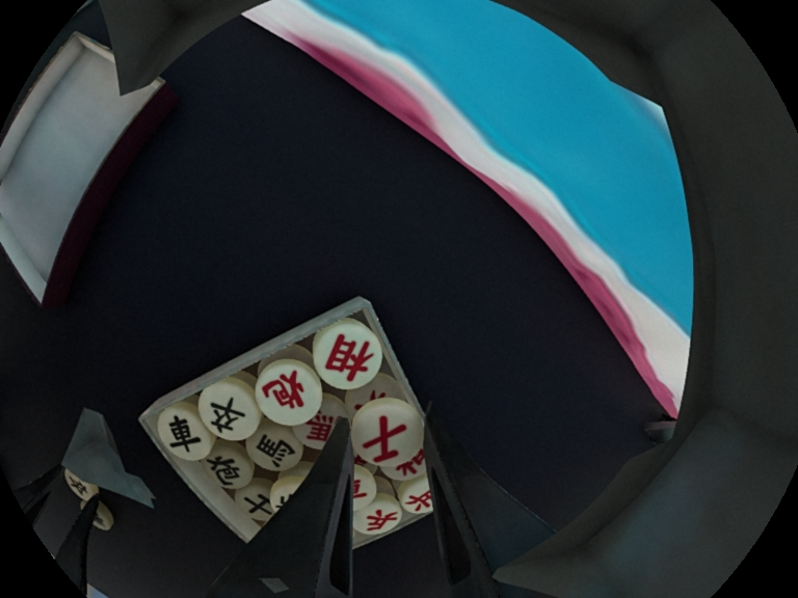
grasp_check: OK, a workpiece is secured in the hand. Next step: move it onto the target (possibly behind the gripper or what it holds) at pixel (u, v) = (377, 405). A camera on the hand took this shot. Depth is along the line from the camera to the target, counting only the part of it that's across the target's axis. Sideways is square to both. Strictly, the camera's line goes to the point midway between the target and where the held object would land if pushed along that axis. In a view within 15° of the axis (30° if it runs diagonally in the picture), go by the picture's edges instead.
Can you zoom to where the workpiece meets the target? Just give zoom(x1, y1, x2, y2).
zoom(330, 350, 450, 470)
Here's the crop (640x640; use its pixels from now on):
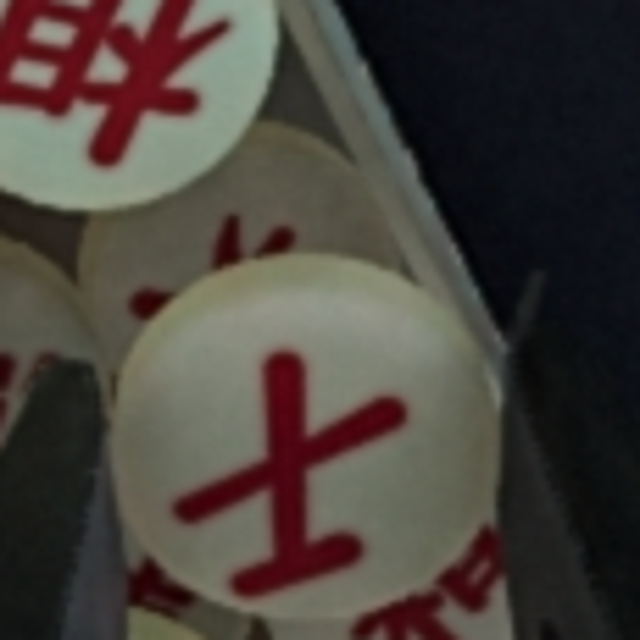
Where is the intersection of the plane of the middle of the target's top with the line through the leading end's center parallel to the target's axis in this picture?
[247, 304]
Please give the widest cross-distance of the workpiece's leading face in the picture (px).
368 px
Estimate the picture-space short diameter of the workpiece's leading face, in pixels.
314 px
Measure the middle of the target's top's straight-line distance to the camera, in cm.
13.3 cm
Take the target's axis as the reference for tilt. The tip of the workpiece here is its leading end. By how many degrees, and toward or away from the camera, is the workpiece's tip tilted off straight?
8 degrees, away from the camera.
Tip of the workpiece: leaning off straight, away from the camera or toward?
Away
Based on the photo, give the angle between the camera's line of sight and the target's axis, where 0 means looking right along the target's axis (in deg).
28 degrees
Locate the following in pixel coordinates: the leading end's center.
[303, 412]
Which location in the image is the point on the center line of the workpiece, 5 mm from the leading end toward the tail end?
[305, 445]
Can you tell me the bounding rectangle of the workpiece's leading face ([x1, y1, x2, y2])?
[118, 246, 486, 562]
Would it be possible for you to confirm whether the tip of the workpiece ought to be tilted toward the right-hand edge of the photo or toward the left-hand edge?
It ought to be tilted toward the left-hand edge.
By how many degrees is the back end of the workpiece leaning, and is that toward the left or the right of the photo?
11°, toward the left.
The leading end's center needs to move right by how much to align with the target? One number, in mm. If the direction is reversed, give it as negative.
1
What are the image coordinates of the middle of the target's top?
[250, 297]
